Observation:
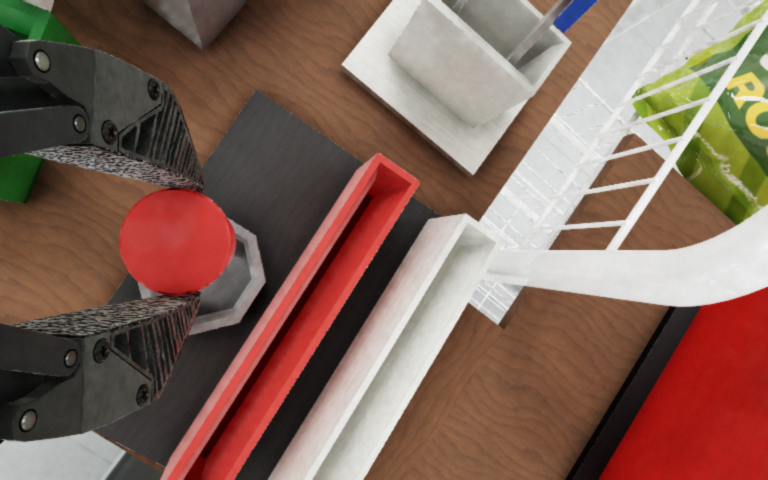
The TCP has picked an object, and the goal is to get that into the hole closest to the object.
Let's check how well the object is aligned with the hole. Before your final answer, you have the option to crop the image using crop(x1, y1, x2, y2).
crop(100, 150, 370, 420)
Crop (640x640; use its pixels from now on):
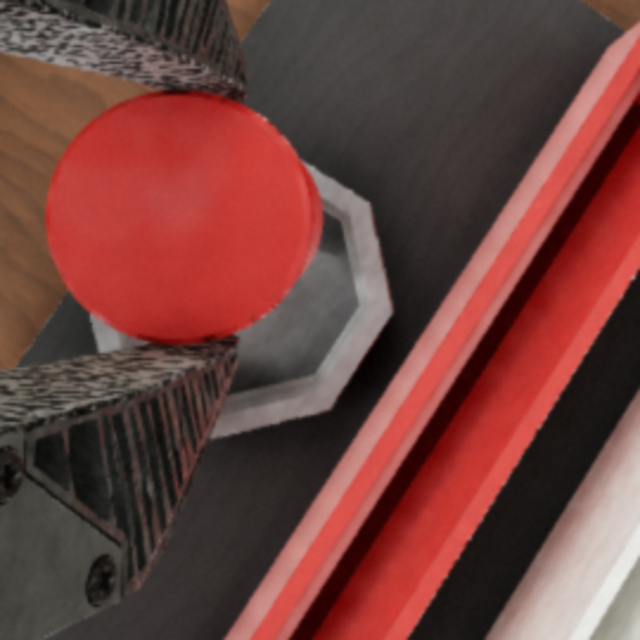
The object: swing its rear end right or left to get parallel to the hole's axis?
Right
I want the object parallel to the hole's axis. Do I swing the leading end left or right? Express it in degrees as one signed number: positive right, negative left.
-7
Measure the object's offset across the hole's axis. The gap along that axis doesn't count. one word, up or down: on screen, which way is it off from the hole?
up
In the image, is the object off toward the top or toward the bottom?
Top
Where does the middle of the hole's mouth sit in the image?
[240, 287]
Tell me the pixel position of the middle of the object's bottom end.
[233, 218]
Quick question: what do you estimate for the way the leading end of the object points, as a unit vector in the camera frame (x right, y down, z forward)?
[-0.10, 0.01, 0.99]
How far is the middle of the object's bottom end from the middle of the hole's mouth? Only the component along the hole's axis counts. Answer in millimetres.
Hard to tell from nearly end-on: roughly 7 to 33 mm. A side view would help.
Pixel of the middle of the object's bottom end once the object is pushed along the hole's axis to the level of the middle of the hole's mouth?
[241, 218]
